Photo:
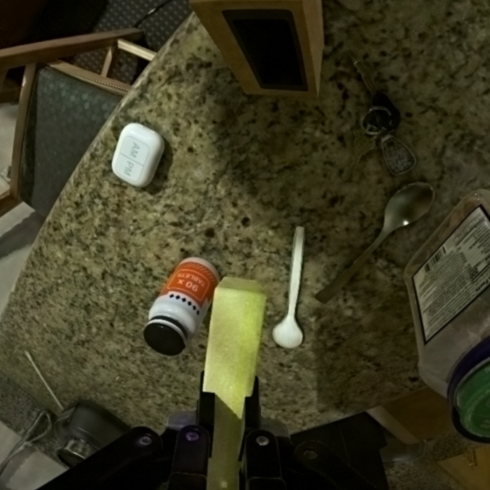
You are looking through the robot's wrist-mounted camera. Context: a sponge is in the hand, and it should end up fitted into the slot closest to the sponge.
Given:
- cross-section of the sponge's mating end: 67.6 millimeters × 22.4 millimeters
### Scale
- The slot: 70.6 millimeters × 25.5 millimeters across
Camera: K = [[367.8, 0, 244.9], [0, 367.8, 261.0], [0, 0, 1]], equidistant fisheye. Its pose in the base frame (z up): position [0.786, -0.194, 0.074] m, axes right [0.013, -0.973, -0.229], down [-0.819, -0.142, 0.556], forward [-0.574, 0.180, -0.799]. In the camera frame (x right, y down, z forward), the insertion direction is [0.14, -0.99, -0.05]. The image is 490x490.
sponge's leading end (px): (242, 282)
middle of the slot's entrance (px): (273, 56)
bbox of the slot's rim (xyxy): [231, 18, 304, 86]
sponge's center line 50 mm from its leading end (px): (230, 377)
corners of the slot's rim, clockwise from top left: (231, 19), (287, 18), (304, 86), (263, 84)
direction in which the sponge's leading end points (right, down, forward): [0.12, -0.99, -0.03]
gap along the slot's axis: 119 mm
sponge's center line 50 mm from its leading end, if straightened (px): (229, 376)
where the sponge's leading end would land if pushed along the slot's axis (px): (272, 60)
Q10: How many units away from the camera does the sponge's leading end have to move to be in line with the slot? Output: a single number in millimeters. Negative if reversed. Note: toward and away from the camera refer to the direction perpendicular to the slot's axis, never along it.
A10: -5
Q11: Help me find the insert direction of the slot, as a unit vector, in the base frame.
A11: [0.84, 0.00, -0.54]
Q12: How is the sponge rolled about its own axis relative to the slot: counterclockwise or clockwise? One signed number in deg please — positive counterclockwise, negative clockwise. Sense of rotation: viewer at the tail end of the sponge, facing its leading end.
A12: -14.1
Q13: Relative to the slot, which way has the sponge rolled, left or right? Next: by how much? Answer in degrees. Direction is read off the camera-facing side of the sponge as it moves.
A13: right, 14.1°
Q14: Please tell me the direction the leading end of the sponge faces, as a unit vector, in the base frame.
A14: [0.83, 0.02, -0.56]
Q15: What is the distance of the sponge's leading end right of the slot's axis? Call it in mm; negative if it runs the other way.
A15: 0
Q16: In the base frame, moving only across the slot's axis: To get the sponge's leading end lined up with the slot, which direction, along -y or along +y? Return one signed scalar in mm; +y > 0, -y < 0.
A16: -1
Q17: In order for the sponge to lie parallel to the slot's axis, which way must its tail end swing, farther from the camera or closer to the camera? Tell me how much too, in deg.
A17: farther, 1.1°
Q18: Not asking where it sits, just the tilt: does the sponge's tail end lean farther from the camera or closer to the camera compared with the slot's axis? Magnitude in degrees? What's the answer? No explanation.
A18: closer, 1.1°
